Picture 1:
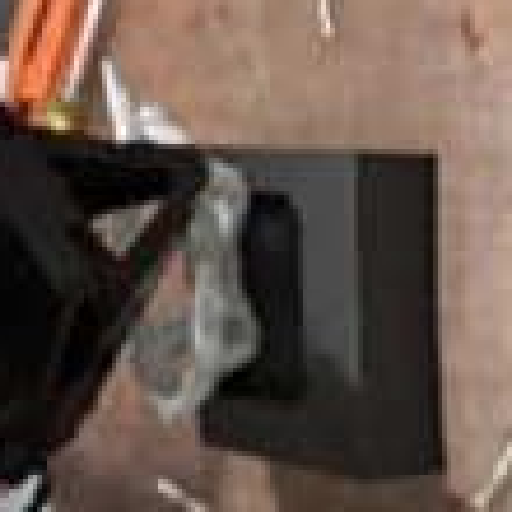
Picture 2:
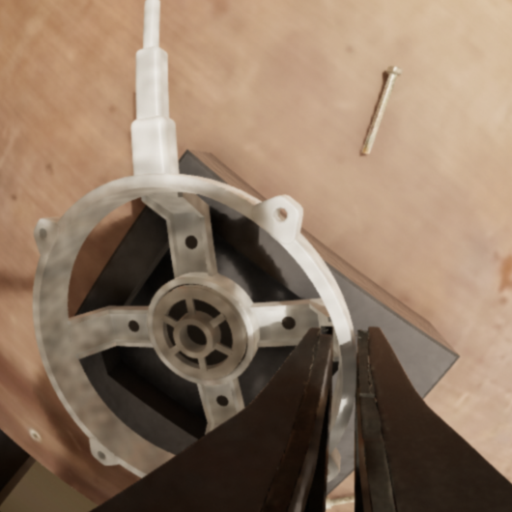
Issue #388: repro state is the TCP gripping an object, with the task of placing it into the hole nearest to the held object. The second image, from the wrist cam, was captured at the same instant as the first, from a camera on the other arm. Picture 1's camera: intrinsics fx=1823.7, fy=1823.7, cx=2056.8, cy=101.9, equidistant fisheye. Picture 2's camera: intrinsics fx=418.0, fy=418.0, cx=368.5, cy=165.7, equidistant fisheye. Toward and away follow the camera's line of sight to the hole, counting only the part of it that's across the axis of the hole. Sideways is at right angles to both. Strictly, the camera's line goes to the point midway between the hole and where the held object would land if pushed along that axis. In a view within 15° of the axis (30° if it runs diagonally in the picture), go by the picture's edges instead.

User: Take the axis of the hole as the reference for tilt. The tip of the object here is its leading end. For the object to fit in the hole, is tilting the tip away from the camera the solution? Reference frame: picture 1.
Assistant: Yes
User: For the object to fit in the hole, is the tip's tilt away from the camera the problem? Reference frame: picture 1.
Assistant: No
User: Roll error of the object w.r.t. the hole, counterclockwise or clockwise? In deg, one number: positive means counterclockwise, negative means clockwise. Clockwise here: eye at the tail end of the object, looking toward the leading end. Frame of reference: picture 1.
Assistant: 0
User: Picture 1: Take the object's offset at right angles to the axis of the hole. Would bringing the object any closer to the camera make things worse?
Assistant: No
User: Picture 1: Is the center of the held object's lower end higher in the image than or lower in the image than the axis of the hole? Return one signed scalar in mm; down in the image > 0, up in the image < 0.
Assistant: -12
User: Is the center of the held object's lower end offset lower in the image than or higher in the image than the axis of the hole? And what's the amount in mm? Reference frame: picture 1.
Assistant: 12 mm higher
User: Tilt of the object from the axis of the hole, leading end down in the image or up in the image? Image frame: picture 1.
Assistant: up
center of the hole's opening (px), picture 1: (252, 298)
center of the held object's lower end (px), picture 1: (221, 260)
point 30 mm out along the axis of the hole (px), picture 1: (183, 301)
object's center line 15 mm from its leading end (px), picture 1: (185, 264)
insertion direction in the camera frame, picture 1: [0.02, 0.04, 1.00]
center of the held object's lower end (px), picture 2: (208, 323)
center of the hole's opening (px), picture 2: (216, 357)
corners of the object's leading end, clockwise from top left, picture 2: (188, 184), (346, 315), (235, 438), (98, 322)
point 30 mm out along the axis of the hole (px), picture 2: (197, 404)
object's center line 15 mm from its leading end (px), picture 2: (189, 341)
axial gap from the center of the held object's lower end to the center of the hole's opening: 8 mm
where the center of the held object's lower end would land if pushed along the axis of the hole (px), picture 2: (213, 315)
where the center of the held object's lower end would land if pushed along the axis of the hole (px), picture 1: (238, 259)
